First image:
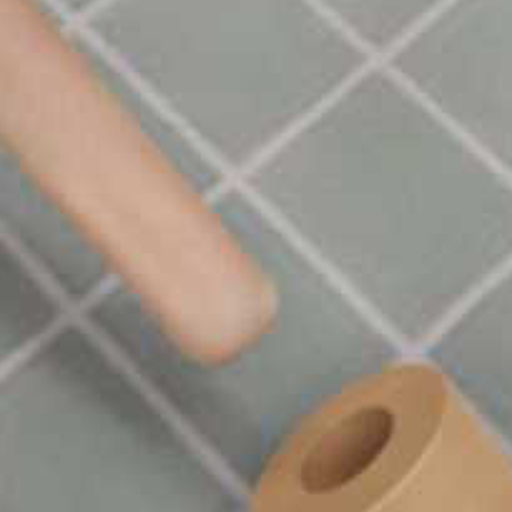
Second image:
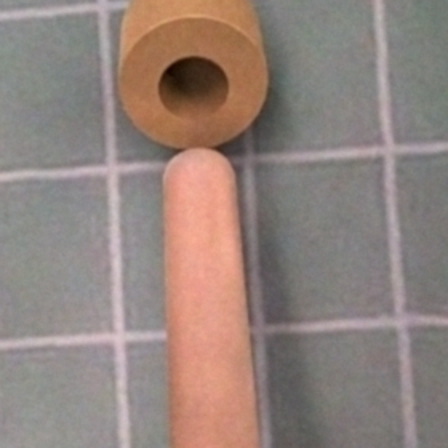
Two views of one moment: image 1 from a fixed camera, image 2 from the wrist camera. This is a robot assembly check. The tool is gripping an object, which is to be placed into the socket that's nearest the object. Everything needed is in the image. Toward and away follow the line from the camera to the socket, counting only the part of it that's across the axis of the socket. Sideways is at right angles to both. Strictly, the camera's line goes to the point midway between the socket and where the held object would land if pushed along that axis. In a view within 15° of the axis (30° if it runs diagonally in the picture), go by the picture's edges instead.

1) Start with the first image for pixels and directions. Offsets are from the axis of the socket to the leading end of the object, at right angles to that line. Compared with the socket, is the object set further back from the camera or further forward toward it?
Further back
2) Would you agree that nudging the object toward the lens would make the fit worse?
No
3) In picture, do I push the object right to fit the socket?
Yes
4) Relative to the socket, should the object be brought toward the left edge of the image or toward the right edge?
It should be brought toward the right edge.
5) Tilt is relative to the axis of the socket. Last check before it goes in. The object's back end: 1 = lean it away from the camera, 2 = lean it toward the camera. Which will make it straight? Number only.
2
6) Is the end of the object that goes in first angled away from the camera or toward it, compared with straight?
toward
